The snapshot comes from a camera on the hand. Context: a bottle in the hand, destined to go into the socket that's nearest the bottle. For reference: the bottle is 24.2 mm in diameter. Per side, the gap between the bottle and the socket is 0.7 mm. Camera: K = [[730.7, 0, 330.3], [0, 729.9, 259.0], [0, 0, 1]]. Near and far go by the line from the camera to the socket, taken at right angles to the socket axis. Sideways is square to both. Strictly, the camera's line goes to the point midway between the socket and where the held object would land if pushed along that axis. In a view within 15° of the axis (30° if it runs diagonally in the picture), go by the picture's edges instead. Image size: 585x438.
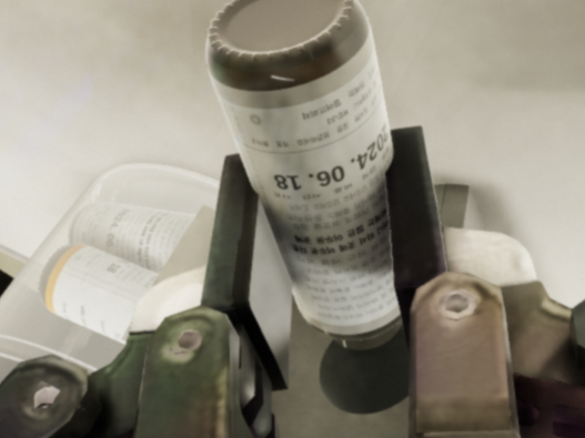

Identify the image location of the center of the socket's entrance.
(373, 361)
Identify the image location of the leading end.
(364, 318)
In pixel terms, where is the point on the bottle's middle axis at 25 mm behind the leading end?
(341, 236)
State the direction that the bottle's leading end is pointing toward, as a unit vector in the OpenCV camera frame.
[0.20, 0.66, 0.72]
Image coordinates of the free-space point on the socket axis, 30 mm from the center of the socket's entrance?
(317, 277)
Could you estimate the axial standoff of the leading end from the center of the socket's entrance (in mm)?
11.9
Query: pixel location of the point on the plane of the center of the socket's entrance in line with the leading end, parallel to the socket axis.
(384, 349)
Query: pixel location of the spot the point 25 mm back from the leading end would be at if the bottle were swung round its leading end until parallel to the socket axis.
(315, 240)
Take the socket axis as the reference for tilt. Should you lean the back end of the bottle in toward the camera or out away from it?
away
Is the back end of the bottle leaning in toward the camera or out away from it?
toward
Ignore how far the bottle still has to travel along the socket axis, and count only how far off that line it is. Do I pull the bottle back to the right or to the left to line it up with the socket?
left
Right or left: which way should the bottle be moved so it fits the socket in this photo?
left
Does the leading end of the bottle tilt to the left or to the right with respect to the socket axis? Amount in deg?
10 degrees left
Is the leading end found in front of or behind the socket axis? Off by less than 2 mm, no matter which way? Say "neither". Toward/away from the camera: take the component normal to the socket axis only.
neither
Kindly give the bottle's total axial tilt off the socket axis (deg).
12
